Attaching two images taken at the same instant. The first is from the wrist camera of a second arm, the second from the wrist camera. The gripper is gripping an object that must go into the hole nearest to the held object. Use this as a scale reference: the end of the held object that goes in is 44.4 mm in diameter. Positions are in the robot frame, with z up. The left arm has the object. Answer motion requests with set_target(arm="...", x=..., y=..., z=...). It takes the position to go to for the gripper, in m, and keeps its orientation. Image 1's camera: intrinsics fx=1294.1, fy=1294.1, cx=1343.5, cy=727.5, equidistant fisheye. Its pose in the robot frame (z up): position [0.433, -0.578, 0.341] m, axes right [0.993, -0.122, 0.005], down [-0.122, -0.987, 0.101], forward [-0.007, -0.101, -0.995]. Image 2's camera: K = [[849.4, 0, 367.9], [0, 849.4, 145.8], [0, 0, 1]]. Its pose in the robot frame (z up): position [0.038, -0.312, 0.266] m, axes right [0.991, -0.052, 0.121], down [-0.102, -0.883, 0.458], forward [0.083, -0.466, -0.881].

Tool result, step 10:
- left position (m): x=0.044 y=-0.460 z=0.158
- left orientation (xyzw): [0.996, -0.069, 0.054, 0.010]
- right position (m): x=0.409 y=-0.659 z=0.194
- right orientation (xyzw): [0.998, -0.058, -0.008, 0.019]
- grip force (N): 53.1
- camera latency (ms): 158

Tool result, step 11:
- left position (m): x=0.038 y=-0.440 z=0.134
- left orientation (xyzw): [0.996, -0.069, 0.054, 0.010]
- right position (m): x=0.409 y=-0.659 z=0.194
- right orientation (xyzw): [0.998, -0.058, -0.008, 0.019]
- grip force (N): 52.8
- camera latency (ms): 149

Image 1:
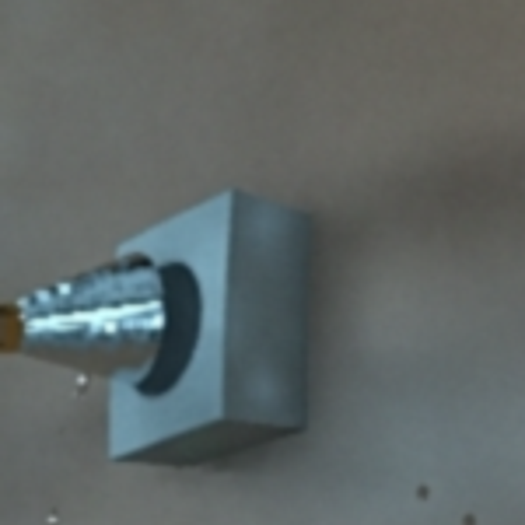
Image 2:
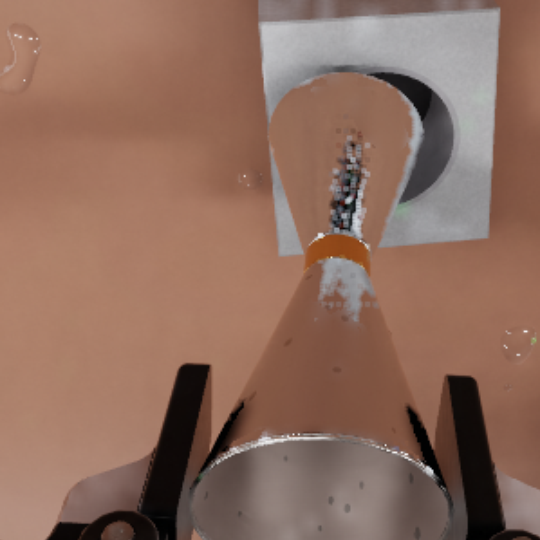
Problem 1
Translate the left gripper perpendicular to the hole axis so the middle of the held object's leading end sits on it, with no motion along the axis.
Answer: set_target(arm="left", x=0.048, y=-0.446, z=0.134)
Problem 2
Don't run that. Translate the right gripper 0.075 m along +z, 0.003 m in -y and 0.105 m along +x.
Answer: set_target(arm="right", x=0.514, y=-0.662, z=0.269)
